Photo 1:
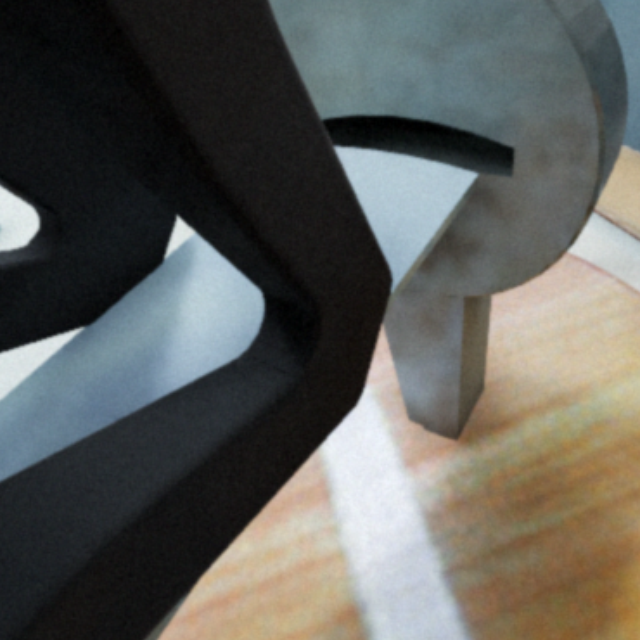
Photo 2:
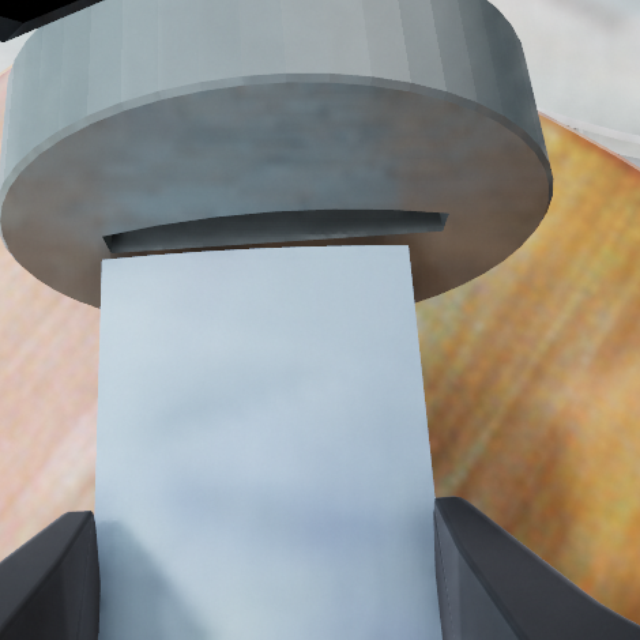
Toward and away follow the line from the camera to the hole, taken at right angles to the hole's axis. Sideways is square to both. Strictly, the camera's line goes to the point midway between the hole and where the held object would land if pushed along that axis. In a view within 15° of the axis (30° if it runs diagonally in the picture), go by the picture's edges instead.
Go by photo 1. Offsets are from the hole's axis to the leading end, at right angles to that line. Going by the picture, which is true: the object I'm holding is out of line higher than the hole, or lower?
lower
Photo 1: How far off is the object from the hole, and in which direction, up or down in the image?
1.0 mm down
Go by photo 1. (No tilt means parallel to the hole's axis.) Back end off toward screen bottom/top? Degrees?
Toward screen bottom, 6°
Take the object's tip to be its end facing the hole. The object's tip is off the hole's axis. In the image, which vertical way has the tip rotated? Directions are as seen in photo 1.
Up
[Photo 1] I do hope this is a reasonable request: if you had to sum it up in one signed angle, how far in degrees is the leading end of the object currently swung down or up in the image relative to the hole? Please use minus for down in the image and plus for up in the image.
+6°
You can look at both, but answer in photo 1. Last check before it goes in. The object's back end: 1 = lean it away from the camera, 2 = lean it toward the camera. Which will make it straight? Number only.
2
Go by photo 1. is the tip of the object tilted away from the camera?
no
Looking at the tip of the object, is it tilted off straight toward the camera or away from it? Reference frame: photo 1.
Toward
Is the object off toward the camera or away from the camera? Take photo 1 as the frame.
away from the camera
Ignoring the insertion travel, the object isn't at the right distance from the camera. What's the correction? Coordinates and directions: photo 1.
Bring it closer to the camera.
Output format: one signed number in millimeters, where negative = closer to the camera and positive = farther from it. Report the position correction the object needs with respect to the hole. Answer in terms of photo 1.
-3.9
